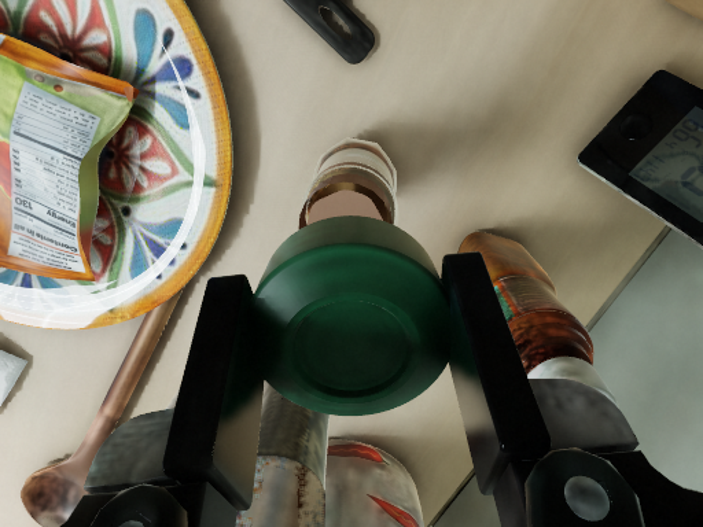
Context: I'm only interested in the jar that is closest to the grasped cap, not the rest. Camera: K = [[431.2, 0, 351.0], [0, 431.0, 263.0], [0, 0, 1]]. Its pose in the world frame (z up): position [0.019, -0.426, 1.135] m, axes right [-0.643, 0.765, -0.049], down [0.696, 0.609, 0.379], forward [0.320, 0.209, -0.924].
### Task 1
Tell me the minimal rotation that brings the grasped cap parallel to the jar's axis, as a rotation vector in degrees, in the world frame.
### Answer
[6, -2, 0]
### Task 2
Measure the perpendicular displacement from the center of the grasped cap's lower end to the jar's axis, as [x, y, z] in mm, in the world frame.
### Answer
[7.4, -1.2, 0.0]
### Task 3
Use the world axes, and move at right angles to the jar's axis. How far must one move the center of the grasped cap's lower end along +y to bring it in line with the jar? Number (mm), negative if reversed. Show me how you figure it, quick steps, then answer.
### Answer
Move right ≈ -4.9 mm, along [-0.52, 0.86, 0.00]
Move farther from the camera ≈ 5.7 mm, along [0.86, 0.52, 0.00]
y: -4.9 × 0.86 + 5.7 × 0.52 = -1.2 mm
=> -1.2
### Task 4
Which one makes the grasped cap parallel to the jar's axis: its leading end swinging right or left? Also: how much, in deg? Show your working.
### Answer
Leading end at (350, 297)
10 mm back along its center line: (350, 323)
If it were straight, that would be at (348, 319)
The difference has a component of 3.2 px right
At about 4.83 px/mm, that's 3.2 / 4.83 = 0.7 mm
Its tail end leans asin(0.7 / 10) = 4° that way, so its leading end points left
=> right, 4°
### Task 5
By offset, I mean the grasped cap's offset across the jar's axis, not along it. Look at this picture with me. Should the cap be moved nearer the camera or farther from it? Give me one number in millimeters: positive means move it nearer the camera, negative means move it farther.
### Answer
-5.7 mm
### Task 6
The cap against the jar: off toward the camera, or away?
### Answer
toward the camera
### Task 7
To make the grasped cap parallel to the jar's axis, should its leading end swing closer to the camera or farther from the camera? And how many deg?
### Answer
farther, 4°
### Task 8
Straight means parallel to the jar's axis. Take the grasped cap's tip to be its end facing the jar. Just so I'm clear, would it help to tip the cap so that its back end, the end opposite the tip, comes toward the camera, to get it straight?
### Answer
Yes
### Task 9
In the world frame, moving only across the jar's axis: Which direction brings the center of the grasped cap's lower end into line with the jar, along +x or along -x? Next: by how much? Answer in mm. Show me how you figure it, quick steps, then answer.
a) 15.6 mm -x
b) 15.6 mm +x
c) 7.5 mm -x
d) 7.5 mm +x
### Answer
Move right ≈ -4.9 mm, along [-0.52, 0.86, 0.00]
Move farther from the camera ≈ 5.7 mm, along [0.86, 0.52, 0.00]
x: -4.9 × -0.52 + 5.7 × 0.86 = 7.5 mm
=> d
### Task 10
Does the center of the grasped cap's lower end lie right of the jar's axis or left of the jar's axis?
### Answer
right
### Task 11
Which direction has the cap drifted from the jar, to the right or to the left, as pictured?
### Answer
It has drifted to the right.
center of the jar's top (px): (344, 229)
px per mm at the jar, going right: 2.7
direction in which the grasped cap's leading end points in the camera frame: [0.00, -0.46, 0.89]
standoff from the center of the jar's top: 66.2 mm
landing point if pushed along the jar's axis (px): (359, 216)
